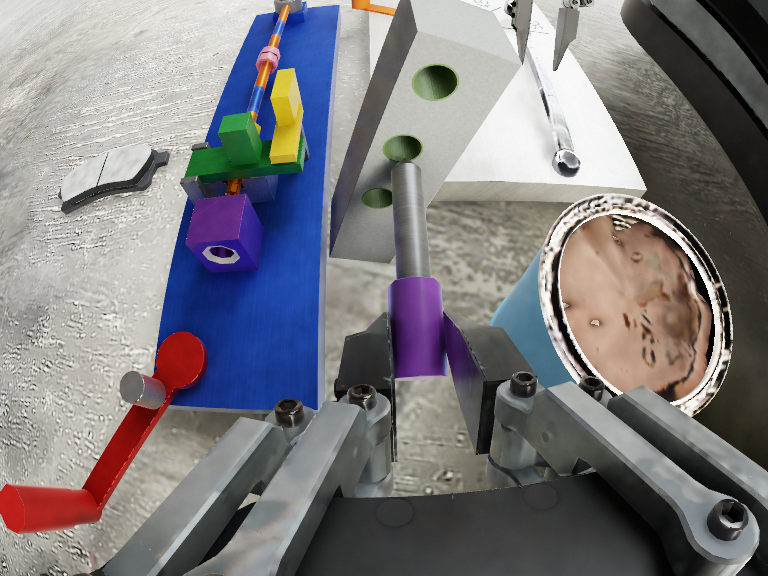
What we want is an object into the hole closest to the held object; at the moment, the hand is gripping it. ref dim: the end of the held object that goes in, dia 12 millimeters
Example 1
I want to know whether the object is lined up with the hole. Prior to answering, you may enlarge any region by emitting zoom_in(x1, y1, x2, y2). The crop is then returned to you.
zoom_in(300, 90, 480, 270)
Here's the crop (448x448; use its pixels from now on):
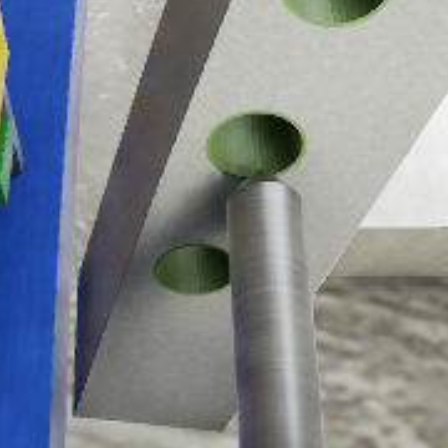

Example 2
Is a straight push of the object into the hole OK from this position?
Not yet. Tilt the object's back end 6.1° toward the camera, pivoting on its leading end. Shift the object 0.6 cm toward the camera. Then guide it straight in.
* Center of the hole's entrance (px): (256, 146)
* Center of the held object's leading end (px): (261, 172)
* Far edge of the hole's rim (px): (259, 177)
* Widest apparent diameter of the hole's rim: 93 px
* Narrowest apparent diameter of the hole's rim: 64 px
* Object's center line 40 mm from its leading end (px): (278, 398)
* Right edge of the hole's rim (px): (302, 142)
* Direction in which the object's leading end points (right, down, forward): [-0.04, -0.95, 0.31]
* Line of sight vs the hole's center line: 45.5°

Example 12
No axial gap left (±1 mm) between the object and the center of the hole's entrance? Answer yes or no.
Yes
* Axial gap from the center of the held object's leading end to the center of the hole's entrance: 0.0 cm
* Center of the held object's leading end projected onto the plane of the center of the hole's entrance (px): (261, 170)
